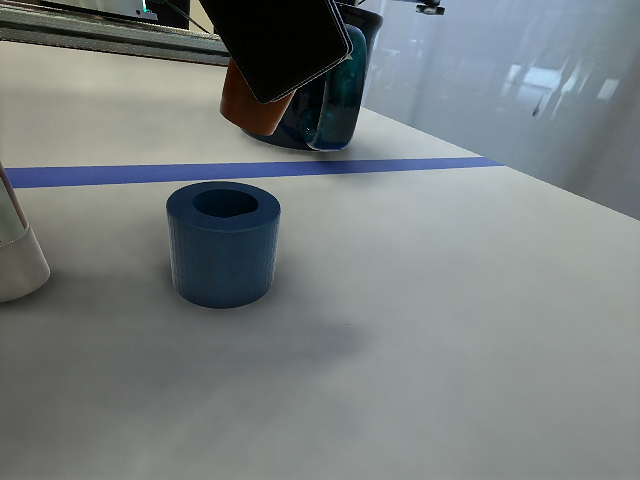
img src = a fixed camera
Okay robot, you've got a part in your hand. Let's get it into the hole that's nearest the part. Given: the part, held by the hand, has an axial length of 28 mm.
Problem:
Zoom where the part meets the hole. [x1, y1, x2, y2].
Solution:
[120, 70, 320, 270]
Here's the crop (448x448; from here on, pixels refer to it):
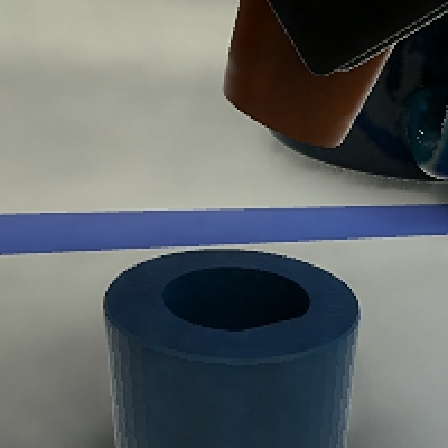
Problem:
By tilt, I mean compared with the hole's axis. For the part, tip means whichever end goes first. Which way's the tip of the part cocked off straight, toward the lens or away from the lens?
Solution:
Away
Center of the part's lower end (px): (283,114)
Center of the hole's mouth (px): (238,296)
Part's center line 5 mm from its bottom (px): (298,74)
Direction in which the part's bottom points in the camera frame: [-0.45, 0.75, 0.48]
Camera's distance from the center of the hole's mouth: 10.4 cm
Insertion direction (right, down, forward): [-0.16, 0.84, 0.51]
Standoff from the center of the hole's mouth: 24 mm
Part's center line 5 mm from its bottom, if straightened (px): (285,69)
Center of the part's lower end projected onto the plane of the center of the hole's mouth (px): (275,300)
